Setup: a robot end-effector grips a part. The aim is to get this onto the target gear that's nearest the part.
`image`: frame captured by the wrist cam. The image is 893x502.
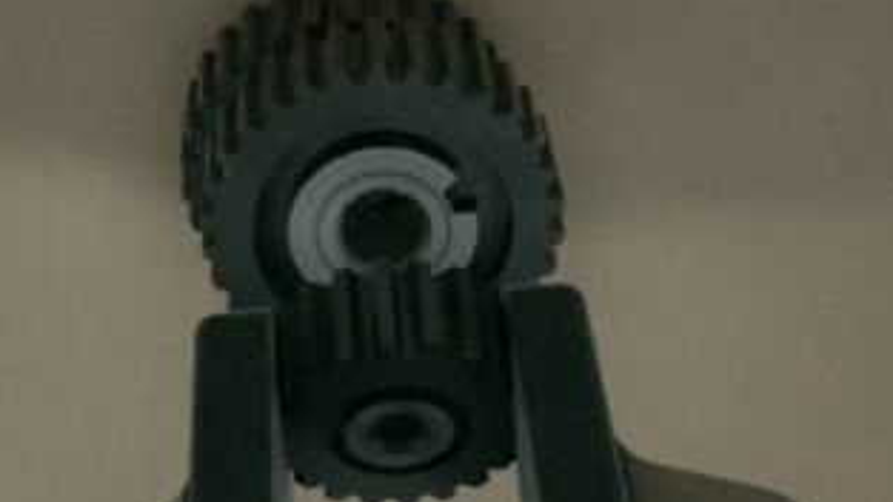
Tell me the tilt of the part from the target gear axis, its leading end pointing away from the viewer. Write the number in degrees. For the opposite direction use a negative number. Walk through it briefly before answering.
If it were straight, the part would be seen about 32° from end-on
It's seen about 51° from end-on
Its tail end leans 51 - 32 = 19° away from the viewer, so its leading end points toward the viewer
Final answer: -19
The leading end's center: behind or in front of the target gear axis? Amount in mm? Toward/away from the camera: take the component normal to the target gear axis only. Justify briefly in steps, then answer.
Leading end at (391, 343), target gear at (382, 231)
Gap along the axis ≈ 13.4 mm
Pushed straight on, it lands at (384, 263)
Its miss has a component of 32.4 px away from the viewer
Scale that way ≈ 9.66 px/mm
Offset = 32.4 / 9.66 = 3.4 mm
Final answer: Behind, 3.4 mm
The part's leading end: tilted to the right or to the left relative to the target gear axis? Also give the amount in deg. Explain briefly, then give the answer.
Leading end at (391, 343)
10 mm back along its center line: (399, 436)
If it were straight, that would be at (397, 408)
The difference has a component of 0.2 px to the right
At about 12.26 px/mm, that's 0.2 / 12.26 = 0.0 mm
Its tail end leans asin(0.0 / 10) = 0° that way
Final answer: 0°
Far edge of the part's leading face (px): (398, 422)
